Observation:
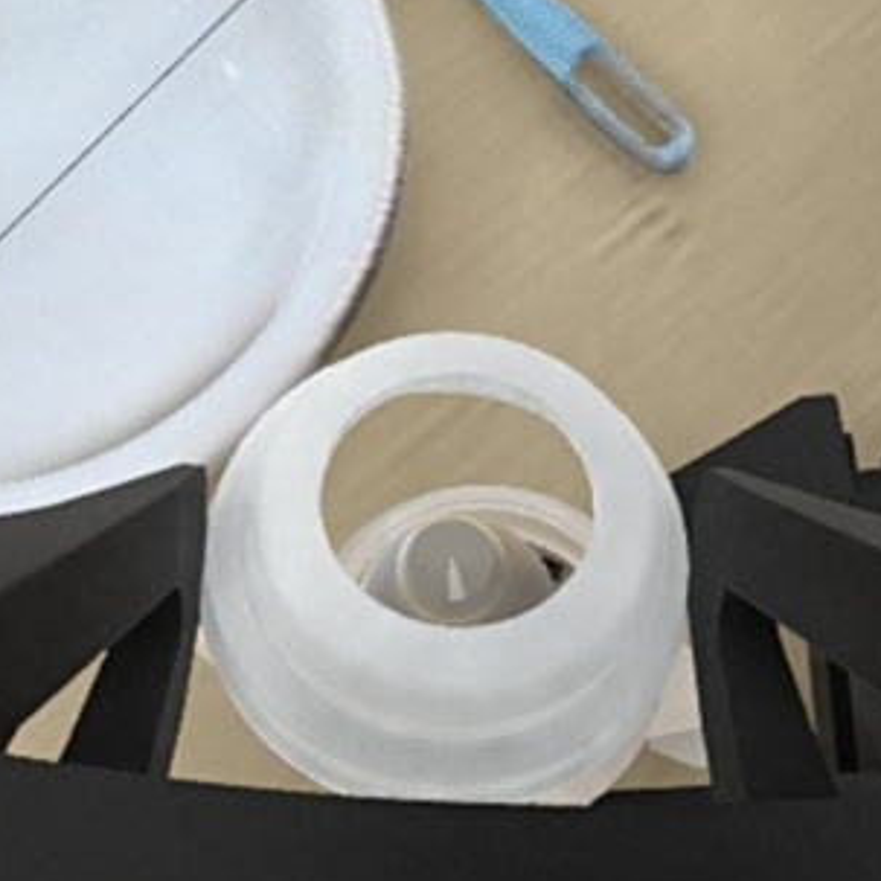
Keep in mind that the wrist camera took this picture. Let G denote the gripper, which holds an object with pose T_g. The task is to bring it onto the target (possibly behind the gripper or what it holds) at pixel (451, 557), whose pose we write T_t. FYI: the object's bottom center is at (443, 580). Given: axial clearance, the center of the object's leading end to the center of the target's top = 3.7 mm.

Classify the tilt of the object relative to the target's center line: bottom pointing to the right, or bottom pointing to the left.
left
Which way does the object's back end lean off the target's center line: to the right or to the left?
right
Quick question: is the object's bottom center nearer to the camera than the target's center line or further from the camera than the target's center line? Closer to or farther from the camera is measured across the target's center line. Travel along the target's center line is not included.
nearer
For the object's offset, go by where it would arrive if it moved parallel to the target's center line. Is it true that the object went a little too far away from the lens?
No
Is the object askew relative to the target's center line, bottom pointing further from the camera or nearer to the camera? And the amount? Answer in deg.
4 degrees nearer
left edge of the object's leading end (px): (199, 599)
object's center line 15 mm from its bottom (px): (453, 530)
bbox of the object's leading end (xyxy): [200, 372, 682, 815]
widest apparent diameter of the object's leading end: 482 px
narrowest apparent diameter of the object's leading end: 443 px
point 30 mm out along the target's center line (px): (439, 466)
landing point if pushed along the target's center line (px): (444, 588)
